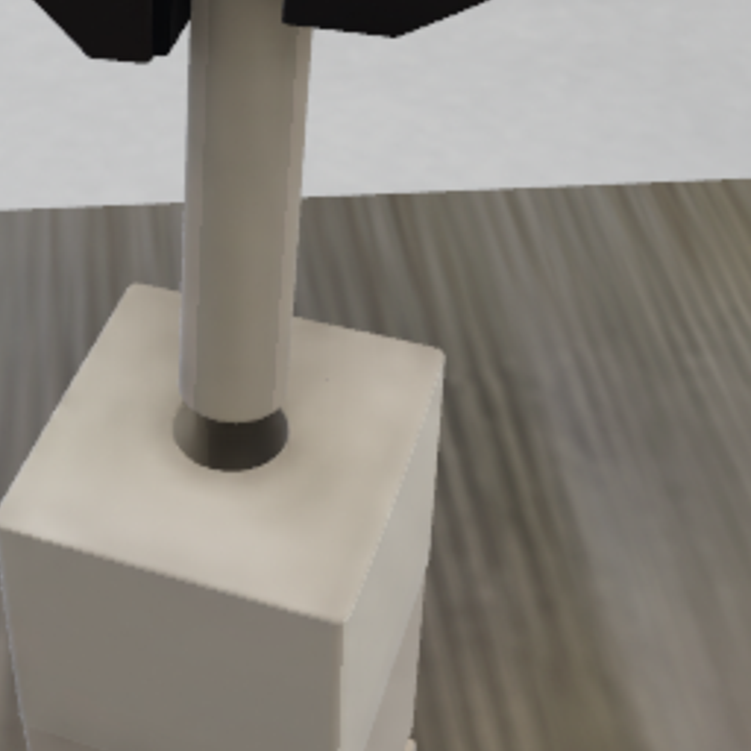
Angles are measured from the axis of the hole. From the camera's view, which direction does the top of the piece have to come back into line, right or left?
Left
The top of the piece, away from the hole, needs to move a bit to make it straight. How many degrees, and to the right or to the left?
4° to the left
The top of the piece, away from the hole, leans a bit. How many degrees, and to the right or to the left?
4° to the right
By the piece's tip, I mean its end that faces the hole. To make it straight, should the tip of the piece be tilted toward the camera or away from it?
The tip should be tilted 8° away from the camera.
